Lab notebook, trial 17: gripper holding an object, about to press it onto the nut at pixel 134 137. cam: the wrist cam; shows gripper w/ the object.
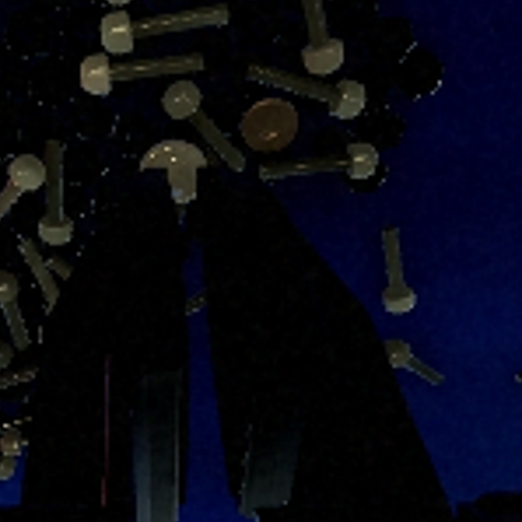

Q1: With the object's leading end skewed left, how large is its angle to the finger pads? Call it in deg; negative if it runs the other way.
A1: 1
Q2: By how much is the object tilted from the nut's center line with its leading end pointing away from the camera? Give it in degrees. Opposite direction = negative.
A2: -2
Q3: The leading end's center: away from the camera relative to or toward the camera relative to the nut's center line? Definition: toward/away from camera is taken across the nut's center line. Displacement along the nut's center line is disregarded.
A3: away
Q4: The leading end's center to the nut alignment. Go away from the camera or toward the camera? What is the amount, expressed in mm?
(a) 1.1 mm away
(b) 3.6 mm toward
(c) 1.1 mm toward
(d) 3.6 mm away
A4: b
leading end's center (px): (172, 170)
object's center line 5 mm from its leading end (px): (175, 185)
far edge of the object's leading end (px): (175, 199)
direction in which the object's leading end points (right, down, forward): [-0.02, -0.59, 0.81]
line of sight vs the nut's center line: 24°
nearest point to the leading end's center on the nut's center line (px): (136, 156)
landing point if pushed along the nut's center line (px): (169, 151)
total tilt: 2°
